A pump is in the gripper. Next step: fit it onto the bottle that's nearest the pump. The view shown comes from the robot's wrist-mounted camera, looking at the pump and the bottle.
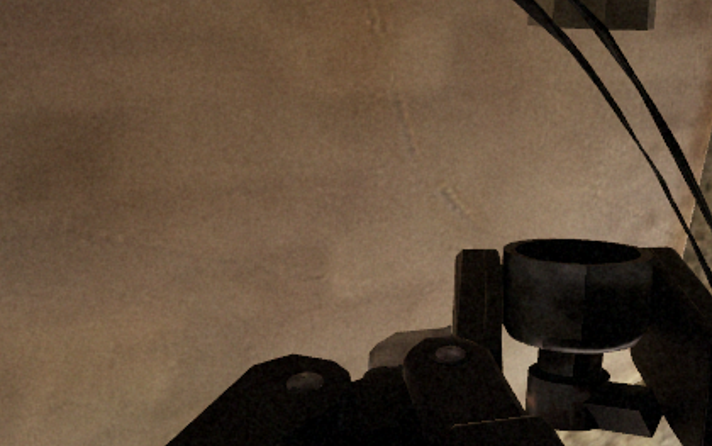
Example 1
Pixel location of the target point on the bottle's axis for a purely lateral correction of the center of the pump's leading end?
[577, 255]

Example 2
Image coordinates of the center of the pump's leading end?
[577, 247]

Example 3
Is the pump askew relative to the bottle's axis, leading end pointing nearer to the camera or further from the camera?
further

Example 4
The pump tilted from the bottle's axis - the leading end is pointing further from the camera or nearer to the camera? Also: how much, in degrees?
3° further

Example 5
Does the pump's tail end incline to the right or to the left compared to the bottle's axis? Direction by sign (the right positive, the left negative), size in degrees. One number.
-1

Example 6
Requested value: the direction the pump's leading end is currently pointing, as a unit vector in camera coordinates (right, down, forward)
[0.05, -0.98, -0.17]

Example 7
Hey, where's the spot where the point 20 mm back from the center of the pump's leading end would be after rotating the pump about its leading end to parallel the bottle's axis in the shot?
[571, 358]

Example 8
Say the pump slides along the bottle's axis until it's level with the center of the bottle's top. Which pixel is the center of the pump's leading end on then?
[591, 26]

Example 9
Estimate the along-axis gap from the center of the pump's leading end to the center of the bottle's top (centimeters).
3.70

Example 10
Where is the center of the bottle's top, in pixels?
[591, 27]

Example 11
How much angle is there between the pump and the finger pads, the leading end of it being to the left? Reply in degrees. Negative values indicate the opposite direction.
-3

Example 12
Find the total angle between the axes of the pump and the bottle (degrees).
3
